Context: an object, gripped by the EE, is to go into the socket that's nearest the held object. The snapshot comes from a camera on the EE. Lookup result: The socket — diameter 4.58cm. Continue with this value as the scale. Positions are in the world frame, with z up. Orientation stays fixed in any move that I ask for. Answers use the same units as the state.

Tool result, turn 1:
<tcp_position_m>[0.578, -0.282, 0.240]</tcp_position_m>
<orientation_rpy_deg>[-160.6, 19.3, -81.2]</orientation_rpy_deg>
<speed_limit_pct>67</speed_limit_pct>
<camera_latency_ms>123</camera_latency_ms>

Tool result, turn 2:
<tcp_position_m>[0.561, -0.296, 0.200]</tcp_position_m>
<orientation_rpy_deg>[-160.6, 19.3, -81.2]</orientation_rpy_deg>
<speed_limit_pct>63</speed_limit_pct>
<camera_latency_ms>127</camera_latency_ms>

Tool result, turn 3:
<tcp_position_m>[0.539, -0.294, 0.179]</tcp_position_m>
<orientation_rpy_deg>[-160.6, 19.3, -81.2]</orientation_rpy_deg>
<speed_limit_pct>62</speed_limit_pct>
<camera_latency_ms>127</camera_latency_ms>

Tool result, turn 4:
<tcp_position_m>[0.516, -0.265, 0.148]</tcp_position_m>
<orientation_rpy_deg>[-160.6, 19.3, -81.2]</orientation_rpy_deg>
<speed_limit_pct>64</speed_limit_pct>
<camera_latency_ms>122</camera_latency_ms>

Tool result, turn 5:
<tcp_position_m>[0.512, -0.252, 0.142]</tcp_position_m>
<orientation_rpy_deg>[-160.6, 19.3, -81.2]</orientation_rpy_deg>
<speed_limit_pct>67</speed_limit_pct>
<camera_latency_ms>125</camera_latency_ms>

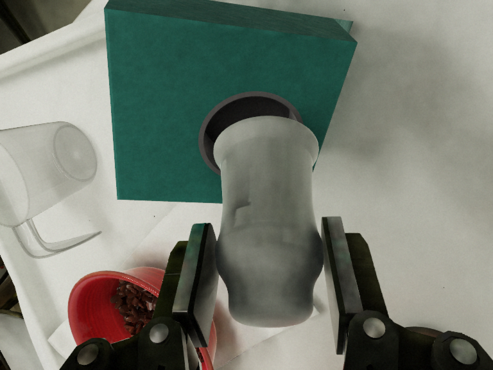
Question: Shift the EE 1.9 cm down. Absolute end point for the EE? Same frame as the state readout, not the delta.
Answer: [0.512, -0.252, 0.123]

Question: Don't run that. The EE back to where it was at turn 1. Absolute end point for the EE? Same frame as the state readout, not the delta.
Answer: [0.578, -0.282, 0.240]

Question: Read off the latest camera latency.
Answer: 125 ms
